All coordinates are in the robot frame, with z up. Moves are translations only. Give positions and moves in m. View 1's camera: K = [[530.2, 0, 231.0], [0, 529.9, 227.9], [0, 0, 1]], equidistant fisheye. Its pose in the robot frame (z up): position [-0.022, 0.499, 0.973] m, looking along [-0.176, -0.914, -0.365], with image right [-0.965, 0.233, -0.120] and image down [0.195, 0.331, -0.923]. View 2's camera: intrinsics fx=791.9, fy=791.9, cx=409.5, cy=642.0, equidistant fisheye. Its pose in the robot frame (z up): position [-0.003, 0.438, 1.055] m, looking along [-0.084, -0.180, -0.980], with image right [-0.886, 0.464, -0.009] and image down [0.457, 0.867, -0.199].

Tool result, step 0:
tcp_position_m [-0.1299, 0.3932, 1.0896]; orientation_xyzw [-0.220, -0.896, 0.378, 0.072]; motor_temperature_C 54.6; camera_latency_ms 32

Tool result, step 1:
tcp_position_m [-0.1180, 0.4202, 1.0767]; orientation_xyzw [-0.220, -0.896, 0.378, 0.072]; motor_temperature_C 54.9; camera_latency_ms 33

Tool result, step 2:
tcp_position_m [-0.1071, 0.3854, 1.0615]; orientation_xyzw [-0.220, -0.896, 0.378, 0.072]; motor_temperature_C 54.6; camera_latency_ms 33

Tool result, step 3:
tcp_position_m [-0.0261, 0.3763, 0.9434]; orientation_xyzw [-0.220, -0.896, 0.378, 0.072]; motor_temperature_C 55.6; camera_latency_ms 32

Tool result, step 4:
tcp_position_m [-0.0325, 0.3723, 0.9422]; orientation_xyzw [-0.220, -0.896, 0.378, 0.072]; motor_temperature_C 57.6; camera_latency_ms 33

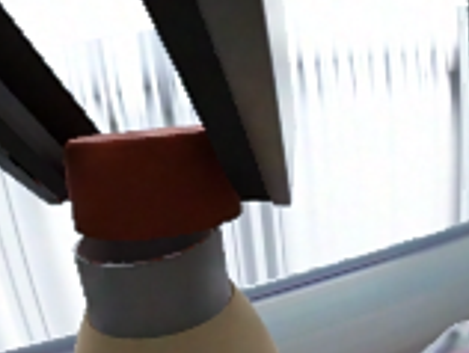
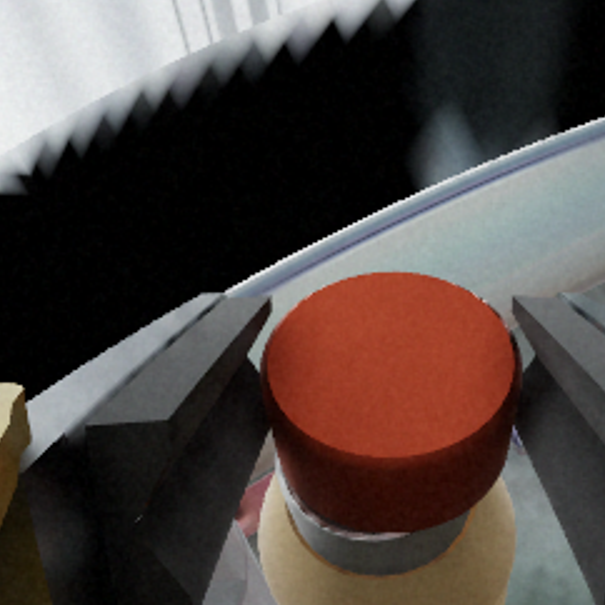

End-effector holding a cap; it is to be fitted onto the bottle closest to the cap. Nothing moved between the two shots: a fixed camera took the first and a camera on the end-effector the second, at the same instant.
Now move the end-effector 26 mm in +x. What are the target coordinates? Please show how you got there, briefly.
Now at [-0.0325, 0.3723, 0.9422]
Move by [0.0260, 0.0000, 0.0000]
x: -0.0325 + 0.0260 = -0.0065
y: 0.3723 + 0.0000 = 0.3723
z: 0.9422 + 0.0000 = 0.9422
Final answer: [-0.0065, 0.3723, 0.9422]
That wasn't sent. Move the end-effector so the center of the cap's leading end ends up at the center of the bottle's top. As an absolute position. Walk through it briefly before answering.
Now at [-0.0325, 0.3723, 0.9422]
Move by [0.0035, 0.0002, -0.0034]
x: -0.0325 + 0.0035 = -0.0290
y: 0.3723 + 0.0002 = 0.3725
z: 0.9422 - 0.0034 = 0.9388
Final answer: [-0.0290, 0.3725, 0.9388]
